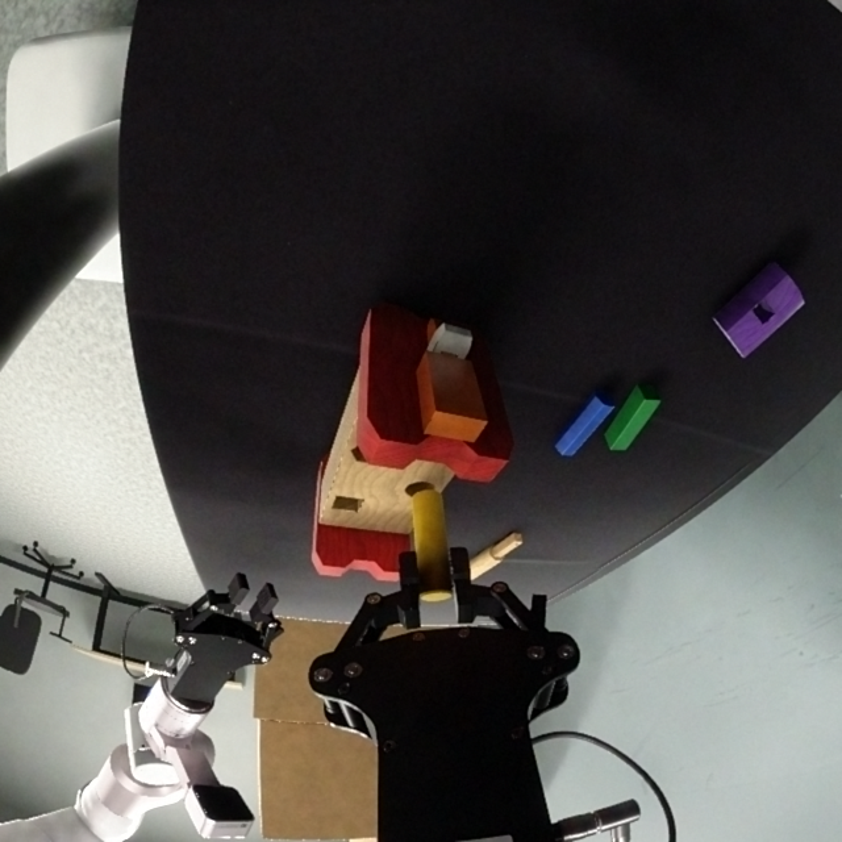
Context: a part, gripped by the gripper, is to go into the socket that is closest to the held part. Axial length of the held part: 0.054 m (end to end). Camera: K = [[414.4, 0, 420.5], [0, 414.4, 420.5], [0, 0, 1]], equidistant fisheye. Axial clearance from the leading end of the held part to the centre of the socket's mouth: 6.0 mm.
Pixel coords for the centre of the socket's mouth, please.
(420, 490)
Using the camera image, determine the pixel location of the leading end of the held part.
(426, 496)
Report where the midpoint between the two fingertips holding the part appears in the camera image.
(433, 564)
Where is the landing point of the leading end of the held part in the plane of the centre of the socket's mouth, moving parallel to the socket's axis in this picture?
(425, 486)
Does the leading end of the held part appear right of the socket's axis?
yes
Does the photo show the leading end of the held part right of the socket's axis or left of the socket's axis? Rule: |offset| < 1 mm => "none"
right
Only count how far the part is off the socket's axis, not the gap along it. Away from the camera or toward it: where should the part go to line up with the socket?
Away from it
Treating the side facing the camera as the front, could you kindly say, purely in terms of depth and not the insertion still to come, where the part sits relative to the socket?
In front of it
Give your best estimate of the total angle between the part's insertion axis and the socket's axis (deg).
1°
